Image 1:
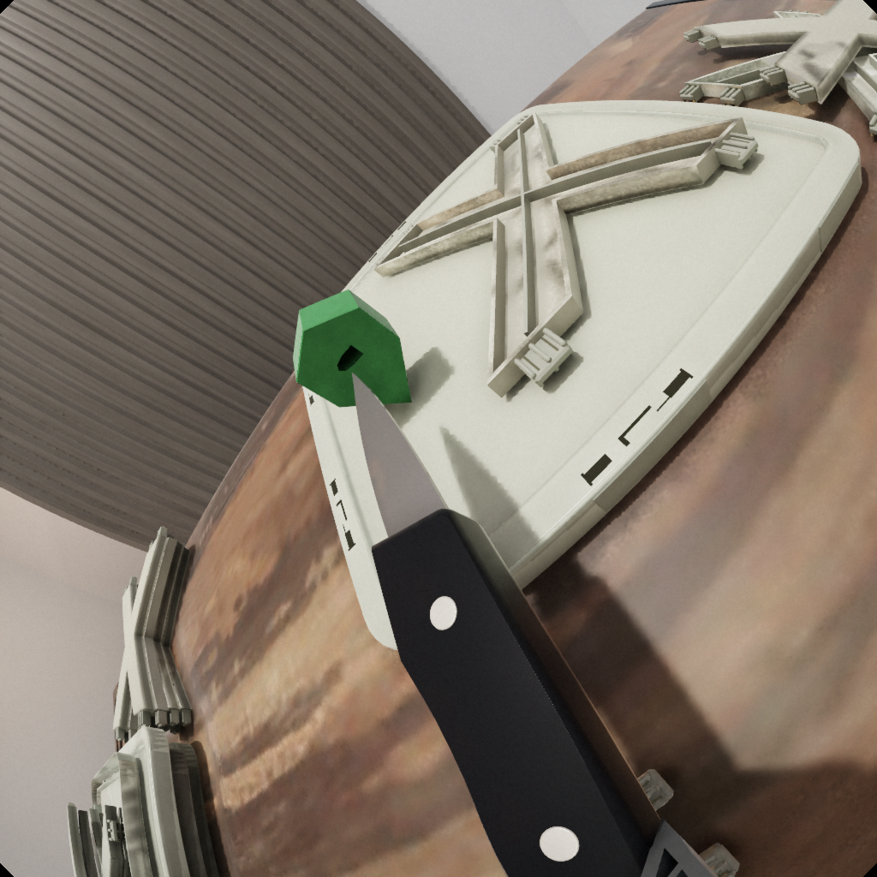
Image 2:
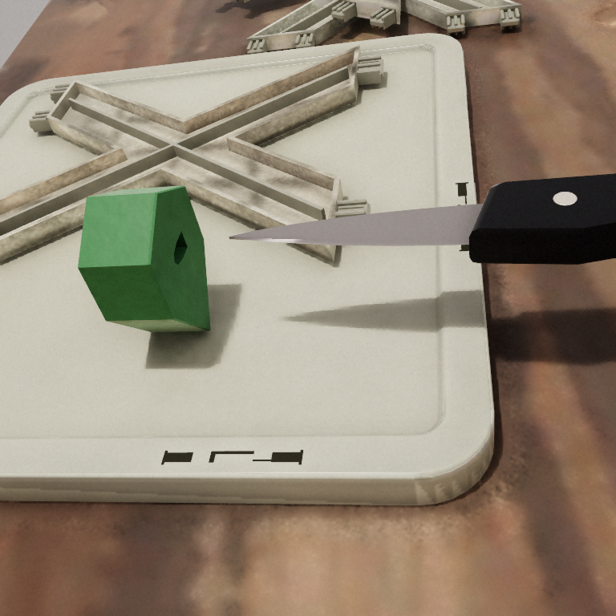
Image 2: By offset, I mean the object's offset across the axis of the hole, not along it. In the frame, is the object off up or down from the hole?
up
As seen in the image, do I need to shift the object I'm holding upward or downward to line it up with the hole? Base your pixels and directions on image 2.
downward
